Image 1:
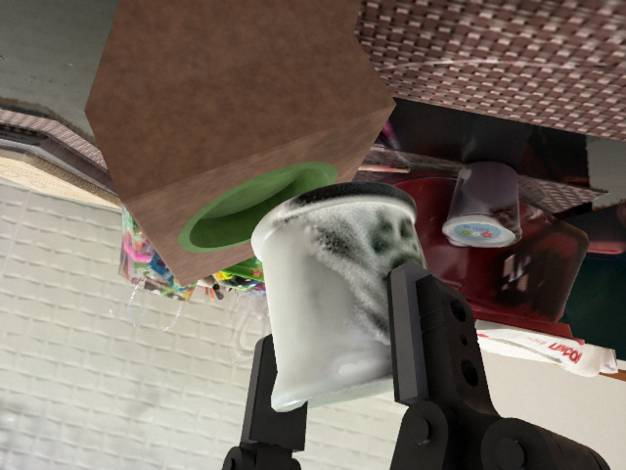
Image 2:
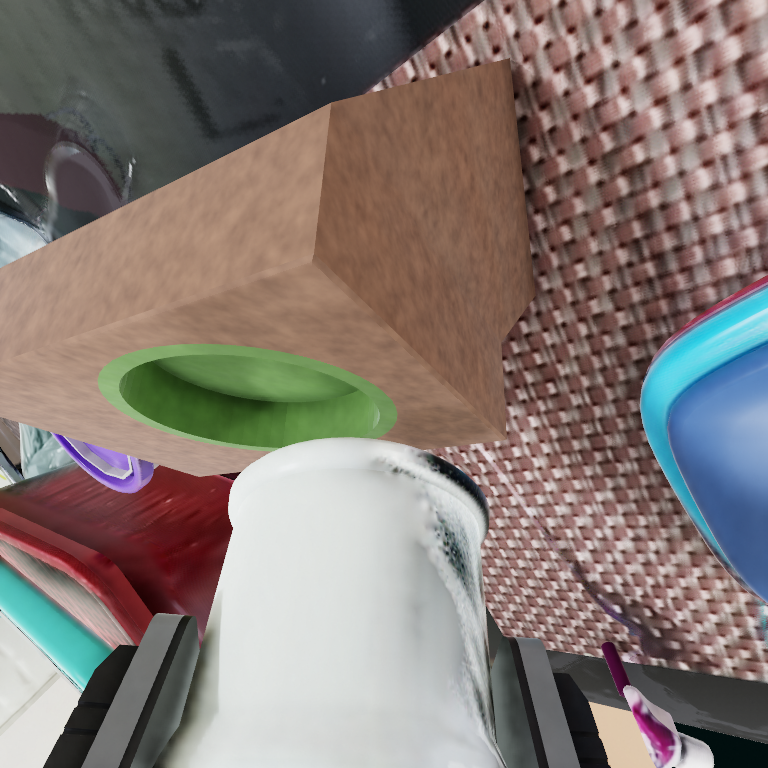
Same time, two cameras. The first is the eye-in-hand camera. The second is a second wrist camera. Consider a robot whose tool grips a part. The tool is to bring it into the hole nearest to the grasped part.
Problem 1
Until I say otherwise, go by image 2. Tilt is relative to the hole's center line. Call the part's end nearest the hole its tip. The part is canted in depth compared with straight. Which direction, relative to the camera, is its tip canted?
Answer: Away from the camera
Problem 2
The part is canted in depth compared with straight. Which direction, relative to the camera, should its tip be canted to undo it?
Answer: Toward the camera
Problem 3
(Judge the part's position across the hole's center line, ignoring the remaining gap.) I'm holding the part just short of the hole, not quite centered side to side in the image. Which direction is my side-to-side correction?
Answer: Leftward.
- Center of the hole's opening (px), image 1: (261, 211)
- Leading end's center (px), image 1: (333, 226)
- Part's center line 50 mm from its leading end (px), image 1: (364, 356)
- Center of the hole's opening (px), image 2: (255, 411)
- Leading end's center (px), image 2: (359, 510)
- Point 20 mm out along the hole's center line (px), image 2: (244, 485)
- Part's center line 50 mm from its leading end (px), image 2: (338, 745)
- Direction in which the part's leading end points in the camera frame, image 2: [0.05, -0.73, 0.68]
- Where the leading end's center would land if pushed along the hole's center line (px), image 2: (365, 420)
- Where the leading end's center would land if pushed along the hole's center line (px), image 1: (305, 174)
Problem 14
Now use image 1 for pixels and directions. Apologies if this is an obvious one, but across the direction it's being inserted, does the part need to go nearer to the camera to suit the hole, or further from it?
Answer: further
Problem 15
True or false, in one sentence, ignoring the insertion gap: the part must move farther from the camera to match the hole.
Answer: True, it must move farther from the camera.
